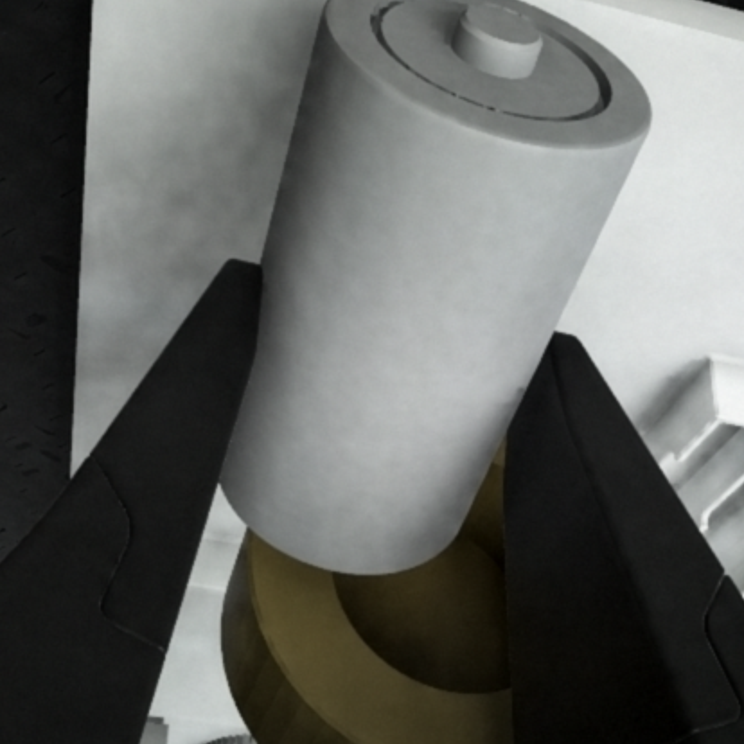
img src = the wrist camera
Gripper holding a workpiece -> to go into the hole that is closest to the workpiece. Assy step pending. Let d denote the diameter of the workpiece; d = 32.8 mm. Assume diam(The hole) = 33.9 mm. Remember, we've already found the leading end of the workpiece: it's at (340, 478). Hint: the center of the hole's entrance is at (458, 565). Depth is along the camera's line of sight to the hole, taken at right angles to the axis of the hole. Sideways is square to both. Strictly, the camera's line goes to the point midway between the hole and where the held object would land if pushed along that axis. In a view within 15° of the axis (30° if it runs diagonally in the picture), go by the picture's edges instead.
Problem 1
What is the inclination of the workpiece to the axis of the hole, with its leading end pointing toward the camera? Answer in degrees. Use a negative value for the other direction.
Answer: 15
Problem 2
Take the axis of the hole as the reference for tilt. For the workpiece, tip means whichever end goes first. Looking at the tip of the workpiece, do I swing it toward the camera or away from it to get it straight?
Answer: Away
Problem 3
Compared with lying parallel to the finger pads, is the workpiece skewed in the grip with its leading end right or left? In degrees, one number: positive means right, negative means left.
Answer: 1
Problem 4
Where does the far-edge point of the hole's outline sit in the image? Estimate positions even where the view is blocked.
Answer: (509, 471)
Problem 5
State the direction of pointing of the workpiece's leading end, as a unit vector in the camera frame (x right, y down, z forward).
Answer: [-0.27, 0.70, 0.66]
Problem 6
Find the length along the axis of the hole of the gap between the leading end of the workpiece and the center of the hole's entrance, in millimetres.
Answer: 4
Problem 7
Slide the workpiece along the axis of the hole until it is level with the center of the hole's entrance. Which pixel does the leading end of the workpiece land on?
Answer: (333, 493)
